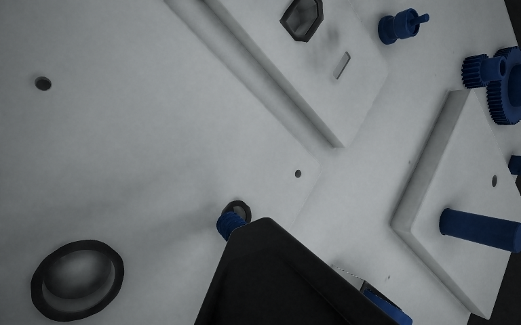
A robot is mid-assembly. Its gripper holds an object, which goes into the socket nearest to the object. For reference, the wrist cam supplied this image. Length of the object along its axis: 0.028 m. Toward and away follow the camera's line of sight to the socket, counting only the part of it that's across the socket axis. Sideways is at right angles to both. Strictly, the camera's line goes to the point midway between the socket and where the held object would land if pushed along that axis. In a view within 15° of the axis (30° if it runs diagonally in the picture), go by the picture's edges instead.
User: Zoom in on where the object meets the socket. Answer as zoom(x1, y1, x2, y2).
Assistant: zoom(170, 160, 290, 280)
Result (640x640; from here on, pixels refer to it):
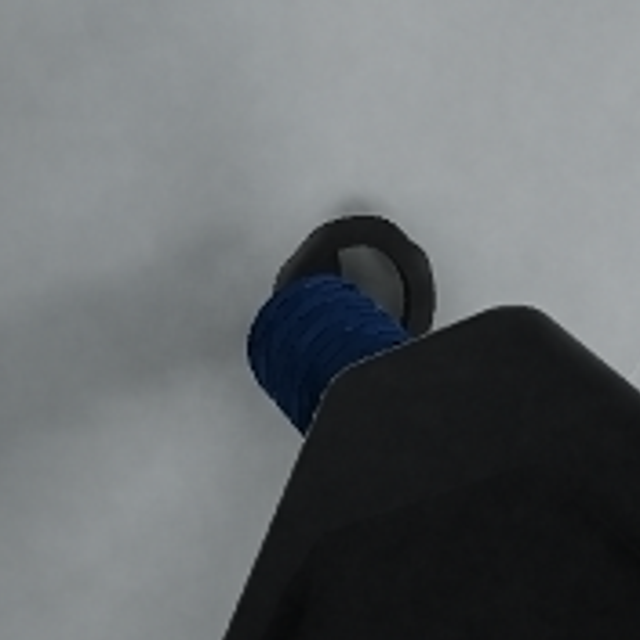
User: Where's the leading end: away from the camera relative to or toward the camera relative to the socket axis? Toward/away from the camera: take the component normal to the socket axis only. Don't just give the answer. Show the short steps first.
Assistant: Leading end at [308, 335], socket at [354, 310]
Gap along the axis ≈ 7.8 mm
Pushed straight in, it lands at [251, 306]
Its miss has a component of 93.9 px toward the camera
Scale that way ≈ 13.12 px/mm
Offset = 93.9 / 13.12 = 7.2 mm
=> toward
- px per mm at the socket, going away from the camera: 12.6
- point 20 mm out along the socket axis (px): [527, 389]
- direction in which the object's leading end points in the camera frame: [-0.46, -0.18, 0.87]
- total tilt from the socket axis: 8°
